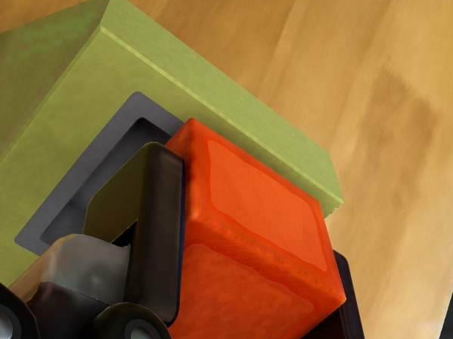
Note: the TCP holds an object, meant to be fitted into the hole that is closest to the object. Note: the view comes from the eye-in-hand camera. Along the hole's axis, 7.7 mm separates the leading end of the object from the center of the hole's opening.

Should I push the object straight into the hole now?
Not yet. Swing the object's back end 4° left and 6° closer to the camera, pivoting on its leading end. Shift the object 9.6 mm left and 9.6 mm farther from the camera. Then guide it straight in.
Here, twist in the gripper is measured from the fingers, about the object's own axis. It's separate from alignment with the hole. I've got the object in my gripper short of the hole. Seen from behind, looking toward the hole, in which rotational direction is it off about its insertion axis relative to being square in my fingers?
Counter-clockwise
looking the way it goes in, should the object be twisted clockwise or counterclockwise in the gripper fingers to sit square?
clockwise
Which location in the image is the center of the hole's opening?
[160, 226]
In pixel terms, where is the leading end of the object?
[204, 214]
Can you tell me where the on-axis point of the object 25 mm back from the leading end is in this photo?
[211, 304]
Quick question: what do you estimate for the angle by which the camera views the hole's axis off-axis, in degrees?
37°
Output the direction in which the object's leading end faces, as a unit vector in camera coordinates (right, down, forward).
[-0.11, -0.63, 0.77]
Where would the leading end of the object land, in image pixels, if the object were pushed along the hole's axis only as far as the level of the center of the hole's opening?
[204, 194]
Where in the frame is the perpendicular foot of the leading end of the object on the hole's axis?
[158, 246]
